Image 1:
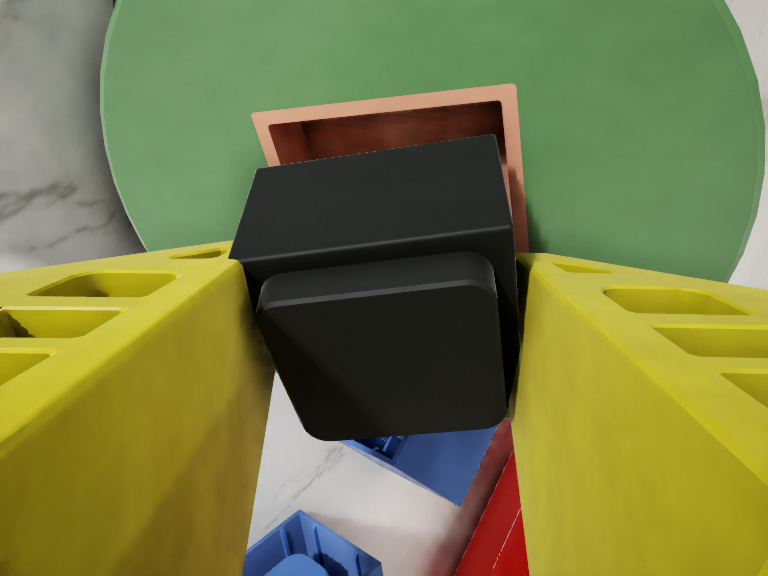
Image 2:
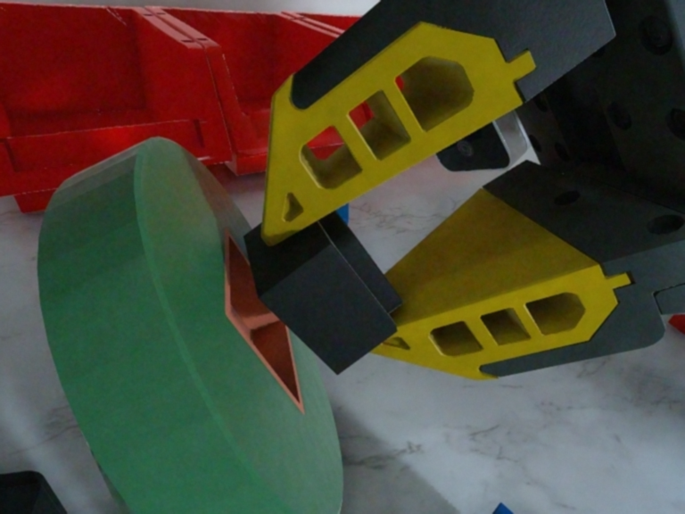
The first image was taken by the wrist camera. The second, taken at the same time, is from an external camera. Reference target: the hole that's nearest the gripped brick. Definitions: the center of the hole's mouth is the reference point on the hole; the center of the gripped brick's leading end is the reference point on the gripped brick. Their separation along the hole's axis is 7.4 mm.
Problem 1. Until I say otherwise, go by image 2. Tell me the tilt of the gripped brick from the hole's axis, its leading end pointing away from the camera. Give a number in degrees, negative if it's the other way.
2
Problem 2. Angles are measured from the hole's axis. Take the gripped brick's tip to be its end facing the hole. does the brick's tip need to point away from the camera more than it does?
no
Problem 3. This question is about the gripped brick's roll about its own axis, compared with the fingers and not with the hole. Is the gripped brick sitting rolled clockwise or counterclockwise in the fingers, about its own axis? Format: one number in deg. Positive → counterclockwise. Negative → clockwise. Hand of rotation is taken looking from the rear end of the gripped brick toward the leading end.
10
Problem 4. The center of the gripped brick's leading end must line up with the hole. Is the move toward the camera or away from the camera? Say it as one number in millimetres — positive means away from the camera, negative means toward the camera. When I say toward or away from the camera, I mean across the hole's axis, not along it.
0
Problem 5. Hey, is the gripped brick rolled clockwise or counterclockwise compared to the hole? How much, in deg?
Clockwise, 2°
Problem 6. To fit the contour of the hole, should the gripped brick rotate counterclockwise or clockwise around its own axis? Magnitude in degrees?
Counterclockwise, 2°
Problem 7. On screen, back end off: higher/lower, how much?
Higher, 11°
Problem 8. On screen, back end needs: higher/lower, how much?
Lower, 11°
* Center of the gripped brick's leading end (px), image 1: (392, 244)
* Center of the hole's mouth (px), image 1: (400, 216)
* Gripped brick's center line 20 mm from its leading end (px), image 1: (389, 348)
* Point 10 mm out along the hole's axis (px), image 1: (386, 254)
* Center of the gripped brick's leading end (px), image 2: (288, 302)
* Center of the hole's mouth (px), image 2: (263, 316)
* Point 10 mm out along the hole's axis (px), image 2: (298, 299)
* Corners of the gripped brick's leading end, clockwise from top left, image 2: (242, 235), (308, 306), (337, 376), (257, 298)
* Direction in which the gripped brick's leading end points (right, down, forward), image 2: [-0.80, 0.60, 0.04]
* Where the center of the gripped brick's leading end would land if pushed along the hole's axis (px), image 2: (262, 315)
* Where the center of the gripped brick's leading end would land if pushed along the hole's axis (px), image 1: (402, 217)
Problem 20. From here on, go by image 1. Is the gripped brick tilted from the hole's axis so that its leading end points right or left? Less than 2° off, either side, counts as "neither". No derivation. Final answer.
Left
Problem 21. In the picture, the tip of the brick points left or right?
left
